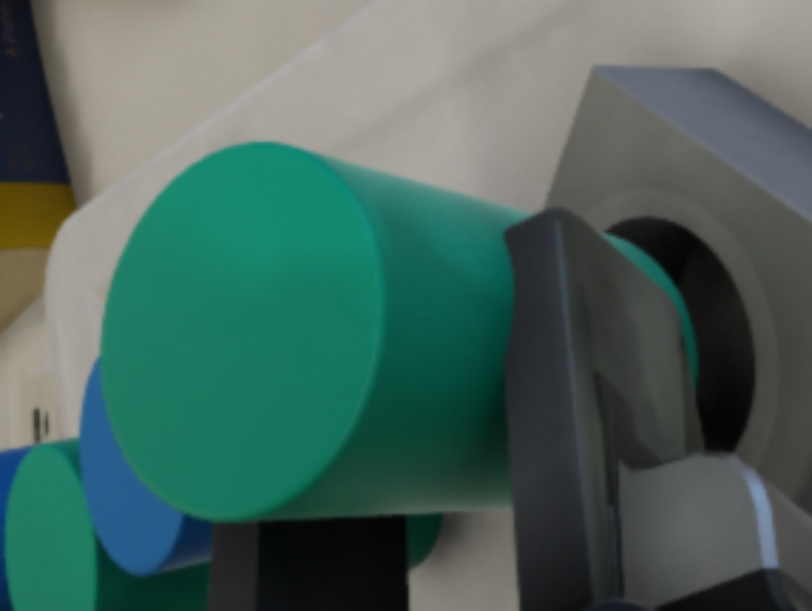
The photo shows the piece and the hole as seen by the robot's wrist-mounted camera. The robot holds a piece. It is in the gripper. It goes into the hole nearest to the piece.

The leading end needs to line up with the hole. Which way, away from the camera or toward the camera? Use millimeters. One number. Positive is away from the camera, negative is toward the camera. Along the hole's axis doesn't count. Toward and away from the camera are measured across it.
-0.3

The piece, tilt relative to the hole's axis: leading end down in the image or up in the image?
down

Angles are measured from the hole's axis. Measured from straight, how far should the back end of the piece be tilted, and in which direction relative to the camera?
18.8°, away from the camera

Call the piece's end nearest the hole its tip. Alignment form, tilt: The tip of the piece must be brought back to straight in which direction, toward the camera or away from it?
The tip must be brought back 18.8° toward the camera.

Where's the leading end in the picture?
(579,364)

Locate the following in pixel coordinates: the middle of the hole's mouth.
(652,349)

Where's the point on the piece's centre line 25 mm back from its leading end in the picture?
(460,350)

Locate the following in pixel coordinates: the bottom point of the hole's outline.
(676,488)

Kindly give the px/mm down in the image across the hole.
8.9

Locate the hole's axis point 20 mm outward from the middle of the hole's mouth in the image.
(527,369)

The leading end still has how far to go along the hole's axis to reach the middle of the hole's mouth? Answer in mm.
11.9 mm

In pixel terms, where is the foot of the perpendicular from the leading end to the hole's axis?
(580,361)

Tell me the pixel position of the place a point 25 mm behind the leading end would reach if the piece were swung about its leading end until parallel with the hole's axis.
(402,393)

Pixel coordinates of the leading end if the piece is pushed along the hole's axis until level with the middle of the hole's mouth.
(650,352)
